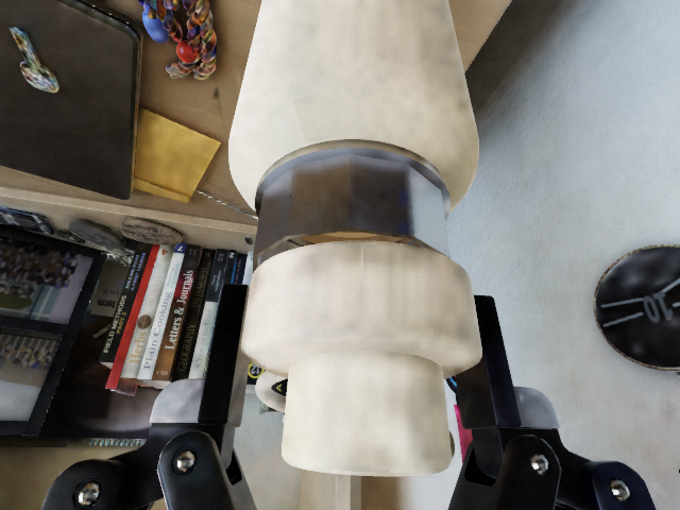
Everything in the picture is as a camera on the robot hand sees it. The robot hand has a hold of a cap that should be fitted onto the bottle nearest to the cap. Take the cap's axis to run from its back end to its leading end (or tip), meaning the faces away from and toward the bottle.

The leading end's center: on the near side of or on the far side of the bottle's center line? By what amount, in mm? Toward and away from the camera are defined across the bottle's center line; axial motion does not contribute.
far side, 5 mm

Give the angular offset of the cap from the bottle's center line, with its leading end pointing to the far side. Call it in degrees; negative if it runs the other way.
-0.9

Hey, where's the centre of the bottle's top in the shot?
[350, 279]

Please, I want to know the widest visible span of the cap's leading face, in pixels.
219 px

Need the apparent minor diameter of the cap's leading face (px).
80 px

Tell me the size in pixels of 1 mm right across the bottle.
3.1

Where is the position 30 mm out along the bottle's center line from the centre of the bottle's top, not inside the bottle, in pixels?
[349, 377]

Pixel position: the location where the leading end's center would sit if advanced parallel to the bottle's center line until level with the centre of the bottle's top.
[359, 285]
